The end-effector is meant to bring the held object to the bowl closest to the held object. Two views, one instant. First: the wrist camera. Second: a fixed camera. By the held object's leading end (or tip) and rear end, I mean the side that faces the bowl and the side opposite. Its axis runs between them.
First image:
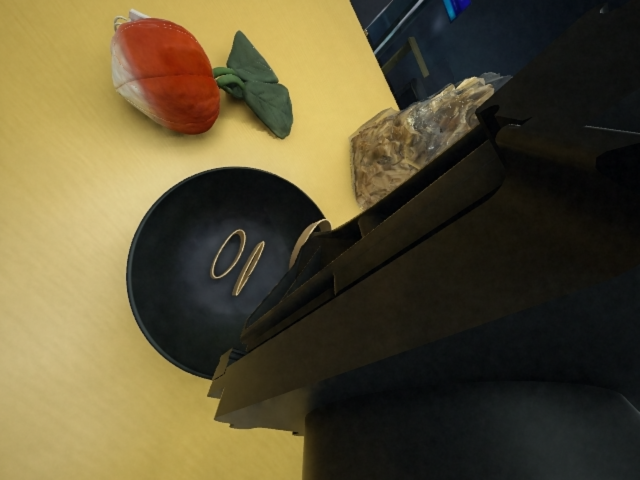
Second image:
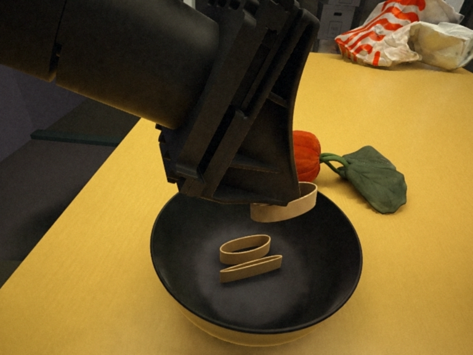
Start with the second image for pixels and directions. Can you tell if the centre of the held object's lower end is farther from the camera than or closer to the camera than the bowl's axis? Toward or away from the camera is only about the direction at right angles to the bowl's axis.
Closer
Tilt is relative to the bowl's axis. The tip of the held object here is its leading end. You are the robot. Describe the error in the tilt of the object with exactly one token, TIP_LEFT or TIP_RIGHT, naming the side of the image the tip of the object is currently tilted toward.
TIP_RIGHT
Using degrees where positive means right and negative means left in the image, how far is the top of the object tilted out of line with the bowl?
-6°
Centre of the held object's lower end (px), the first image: (306, 250)
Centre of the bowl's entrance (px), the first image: (268, 262)
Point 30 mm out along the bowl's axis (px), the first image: (285, 258)
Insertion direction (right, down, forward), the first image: [-0.62, 0.19, 0.76]
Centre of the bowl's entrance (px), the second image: (256, 229)
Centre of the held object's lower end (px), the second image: (283, 209)
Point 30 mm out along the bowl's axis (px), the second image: (259, 201)
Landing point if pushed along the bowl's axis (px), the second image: (278, 237)
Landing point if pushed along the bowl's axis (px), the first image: (287, 255)
